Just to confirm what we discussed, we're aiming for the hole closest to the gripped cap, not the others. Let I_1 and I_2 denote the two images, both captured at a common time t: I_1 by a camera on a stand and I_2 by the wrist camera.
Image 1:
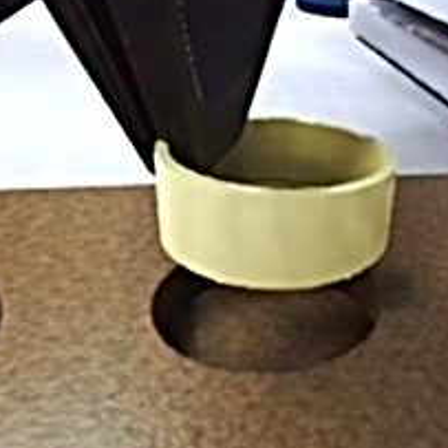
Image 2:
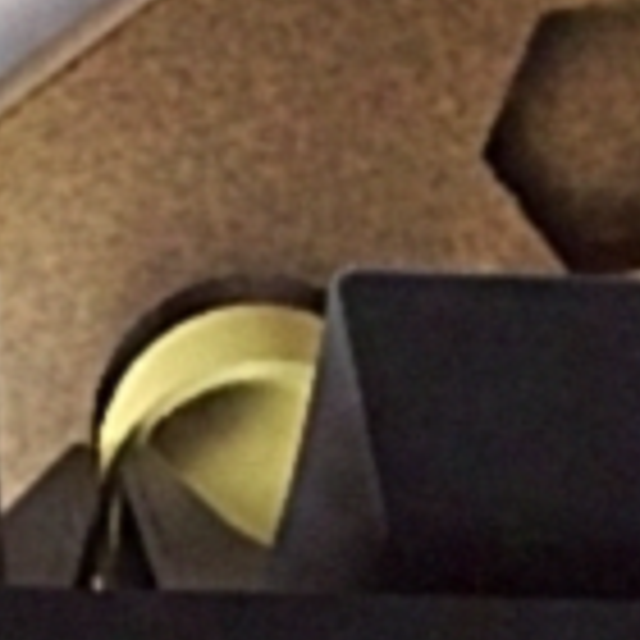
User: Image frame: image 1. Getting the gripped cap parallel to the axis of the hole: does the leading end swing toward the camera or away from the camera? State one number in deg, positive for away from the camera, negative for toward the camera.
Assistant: 2

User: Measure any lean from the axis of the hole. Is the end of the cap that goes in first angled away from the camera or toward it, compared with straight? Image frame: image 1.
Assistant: toward

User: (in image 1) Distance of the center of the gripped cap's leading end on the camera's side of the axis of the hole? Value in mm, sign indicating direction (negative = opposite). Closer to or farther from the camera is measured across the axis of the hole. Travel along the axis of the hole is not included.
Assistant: -2

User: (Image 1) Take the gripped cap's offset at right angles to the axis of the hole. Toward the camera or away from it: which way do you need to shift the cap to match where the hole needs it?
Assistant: Toward
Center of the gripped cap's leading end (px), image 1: (279, 234)
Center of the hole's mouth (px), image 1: (271, 294)
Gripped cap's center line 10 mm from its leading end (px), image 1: (281, 169)
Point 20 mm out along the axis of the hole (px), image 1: (272, 170)
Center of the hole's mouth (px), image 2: (250, 430)
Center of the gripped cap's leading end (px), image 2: (256, 458)
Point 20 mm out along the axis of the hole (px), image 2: (264, 548)
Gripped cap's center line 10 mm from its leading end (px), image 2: (262, 514)
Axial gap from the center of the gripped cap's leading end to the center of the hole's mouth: 9 mm
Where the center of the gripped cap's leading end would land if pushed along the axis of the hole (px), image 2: (250, 409)
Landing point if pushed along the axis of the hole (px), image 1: (278, 287)

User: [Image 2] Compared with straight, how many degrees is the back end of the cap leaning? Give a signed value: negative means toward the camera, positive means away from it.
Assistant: -2°

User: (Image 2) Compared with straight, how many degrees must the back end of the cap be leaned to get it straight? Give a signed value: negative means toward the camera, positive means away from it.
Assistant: +2°
